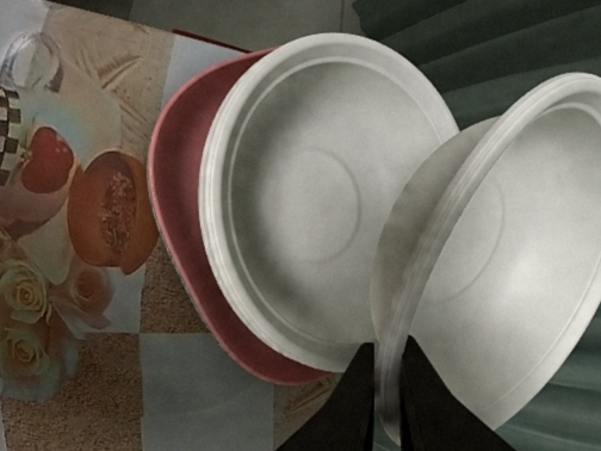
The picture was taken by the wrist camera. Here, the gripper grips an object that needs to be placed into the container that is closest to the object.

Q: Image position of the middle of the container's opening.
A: (376, 198)

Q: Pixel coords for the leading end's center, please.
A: (456, 239)

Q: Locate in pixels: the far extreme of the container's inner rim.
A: (470, 199)

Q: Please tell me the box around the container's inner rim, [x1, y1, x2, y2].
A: [224, 43, 470, 358]

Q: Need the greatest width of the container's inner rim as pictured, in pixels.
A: 316

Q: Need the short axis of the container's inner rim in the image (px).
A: 246

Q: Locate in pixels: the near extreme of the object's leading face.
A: (378, 245)

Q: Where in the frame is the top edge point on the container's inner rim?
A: (368, 46)

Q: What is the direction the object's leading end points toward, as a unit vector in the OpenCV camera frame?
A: [-0.56, -0.31, 0.77]

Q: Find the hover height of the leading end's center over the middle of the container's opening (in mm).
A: 23.5

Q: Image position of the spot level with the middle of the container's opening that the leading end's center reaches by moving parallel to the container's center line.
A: (412, 240)

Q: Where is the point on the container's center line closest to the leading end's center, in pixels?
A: (420, 194)

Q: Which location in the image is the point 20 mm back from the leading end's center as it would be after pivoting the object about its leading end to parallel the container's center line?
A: (500, 239)

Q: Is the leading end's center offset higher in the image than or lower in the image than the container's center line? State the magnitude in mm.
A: 17.4 mm lower

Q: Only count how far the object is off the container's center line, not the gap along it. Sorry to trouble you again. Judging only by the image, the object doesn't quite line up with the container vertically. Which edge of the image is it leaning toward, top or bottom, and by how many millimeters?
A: Bottom, 17.4 mm

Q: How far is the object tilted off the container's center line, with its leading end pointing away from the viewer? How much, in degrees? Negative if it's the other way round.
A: +3.4

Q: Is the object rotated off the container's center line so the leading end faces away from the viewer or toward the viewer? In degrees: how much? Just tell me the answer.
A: 3.4° away

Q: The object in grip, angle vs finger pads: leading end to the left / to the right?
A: left

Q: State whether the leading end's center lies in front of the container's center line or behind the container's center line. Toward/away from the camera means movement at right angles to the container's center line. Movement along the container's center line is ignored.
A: behind

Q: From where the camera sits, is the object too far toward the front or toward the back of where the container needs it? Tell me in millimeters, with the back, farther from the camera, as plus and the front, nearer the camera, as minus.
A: +19.6 mm

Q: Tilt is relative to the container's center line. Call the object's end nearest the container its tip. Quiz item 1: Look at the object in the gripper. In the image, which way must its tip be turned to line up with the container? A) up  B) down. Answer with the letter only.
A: B

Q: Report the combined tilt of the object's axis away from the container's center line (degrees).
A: 22.8
